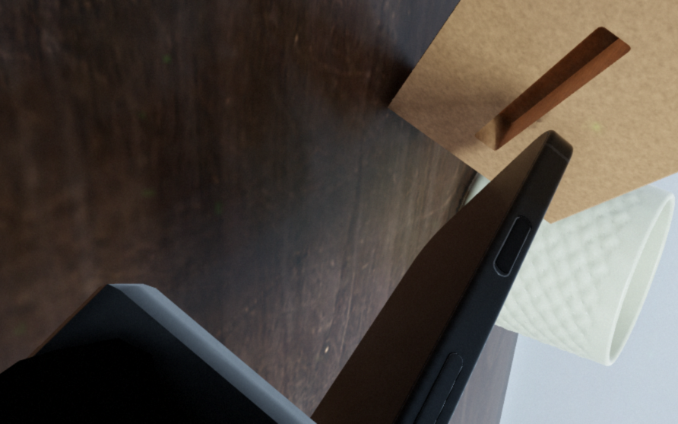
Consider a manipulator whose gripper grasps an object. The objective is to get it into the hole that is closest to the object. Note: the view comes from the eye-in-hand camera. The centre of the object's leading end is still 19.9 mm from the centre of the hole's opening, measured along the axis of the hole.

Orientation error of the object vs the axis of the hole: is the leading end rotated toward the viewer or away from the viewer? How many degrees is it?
Away, 24 degrees

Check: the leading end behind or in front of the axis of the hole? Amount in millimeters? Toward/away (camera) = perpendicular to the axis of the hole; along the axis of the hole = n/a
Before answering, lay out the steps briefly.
Leading end at [494, 194], hole at [537, 100]
Gap along the axis ≈ 19.9 mm
Pushed straight in, it lands at [522, 145]
Its miss has a component of 46.7 px away from the viewer
Scale that way ≈ 1.87 px/mm
Offset = 46.7 / 1.87 = 25.0 mm
Answer: Behind, 25.0 mm

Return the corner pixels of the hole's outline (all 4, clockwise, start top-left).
[473, 135], [600, 24], [633, 48], [495, 151]

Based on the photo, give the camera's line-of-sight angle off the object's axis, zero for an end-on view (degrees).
40 degrees

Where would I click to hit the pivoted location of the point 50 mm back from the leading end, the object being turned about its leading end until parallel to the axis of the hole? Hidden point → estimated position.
[413, 333]
